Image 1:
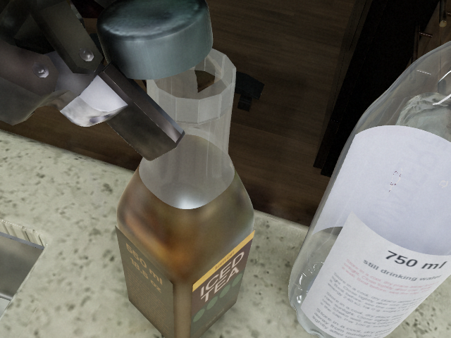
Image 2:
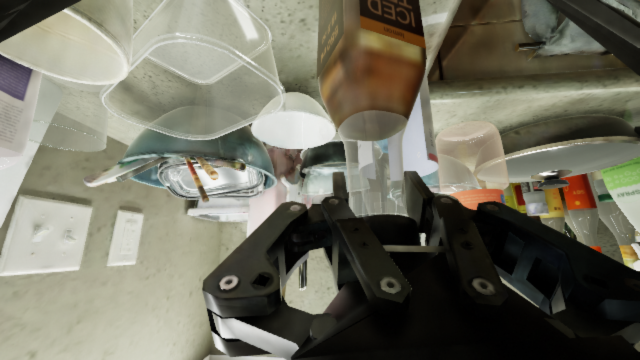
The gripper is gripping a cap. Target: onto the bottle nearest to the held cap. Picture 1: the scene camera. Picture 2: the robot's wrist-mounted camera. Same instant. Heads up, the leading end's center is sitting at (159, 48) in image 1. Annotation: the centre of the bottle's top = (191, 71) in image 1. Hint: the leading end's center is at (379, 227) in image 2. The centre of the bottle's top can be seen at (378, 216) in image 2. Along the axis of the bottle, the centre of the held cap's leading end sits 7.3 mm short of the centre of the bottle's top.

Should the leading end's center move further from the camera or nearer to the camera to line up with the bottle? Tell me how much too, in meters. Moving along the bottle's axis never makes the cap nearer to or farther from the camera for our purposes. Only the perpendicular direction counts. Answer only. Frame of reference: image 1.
0.0038 m nearer

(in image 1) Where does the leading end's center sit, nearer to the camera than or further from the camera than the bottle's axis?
Further

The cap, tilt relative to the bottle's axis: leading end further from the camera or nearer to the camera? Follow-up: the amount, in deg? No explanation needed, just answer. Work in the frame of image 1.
5.6° nearer
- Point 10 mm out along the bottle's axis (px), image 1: (192, 50)
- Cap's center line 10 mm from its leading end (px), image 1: (153, 24)
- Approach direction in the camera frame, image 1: [-0.09, 0.63, 0.77]
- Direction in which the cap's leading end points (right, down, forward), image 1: [0.12, 0.69, 0.71]
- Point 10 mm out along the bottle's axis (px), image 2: (379, 233)
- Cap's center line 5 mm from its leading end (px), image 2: (380, 235)
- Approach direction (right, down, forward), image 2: [-0.01, -0.97, 0.26]
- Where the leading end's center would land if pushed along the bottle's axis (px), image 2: (378, 214)
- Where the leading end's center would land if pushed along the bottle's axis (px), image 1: (160, 64)

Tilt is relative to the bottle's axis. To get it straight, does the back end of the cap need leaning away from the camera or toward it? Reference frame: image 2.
Away from the camera
